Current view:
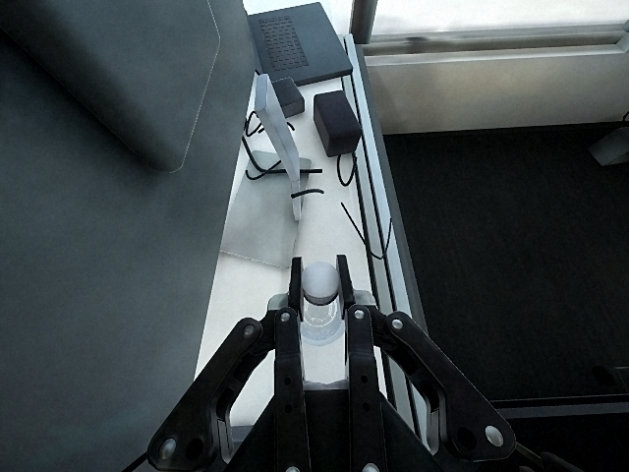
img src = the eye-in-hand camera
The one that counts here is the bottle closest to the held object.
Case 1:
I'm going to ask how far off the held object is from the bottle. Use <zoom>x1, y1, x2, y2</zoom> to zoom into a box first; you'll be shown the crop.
<zoom>250, 230, 360, 340</zoom>
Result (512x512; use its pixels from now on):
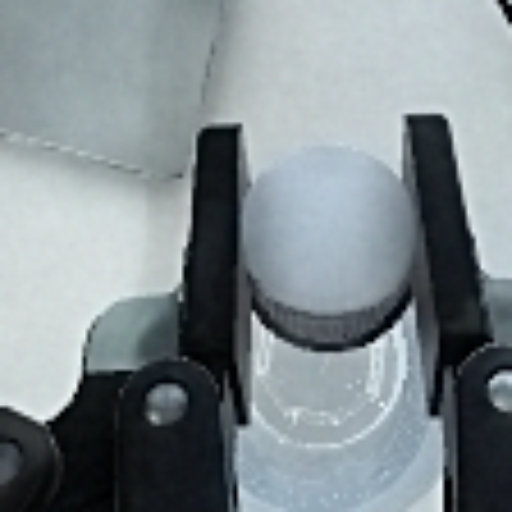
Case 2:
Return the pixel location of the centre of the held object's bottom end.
(328, 262)
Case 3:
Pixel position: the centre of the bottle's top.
(321, 354)
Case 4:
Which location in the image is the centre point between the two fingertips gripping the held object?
(323, 154)
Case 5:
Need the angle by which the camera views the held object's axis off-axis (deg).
18 degrees
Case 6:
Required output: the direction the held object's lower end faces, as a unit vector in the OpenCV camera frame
[0.03, 0.51, 0.86]
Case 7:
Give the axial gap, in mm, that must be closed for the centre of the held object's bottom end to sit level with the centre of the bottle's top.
Hard to tell when looking along the axis: roughly 8 to 26 mm. A side view would settle it.
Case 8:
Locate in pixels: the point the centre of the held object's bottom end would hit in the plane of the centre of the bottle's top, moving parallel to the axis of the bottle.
(326, 274)
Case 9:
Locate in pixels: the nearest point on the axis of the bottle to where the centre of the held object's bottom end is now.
(322, 348)
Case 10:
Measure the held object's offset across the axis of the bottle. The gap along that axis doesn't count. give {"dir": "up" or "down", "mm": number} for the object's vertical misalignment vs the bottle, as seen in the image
{"dir": "up", "mm": 12.6}
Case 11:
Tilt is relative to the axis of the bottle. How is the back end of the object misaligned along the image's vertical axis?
Tilted up
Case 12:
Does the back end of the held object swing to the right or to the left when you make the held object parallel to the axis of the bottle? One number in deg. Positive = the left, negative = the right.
-1
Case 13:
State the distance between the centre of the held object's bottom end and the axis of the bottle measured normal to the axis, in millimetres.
12.7 mm
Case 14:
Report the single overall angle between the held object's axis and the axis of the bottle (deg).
9 degrees
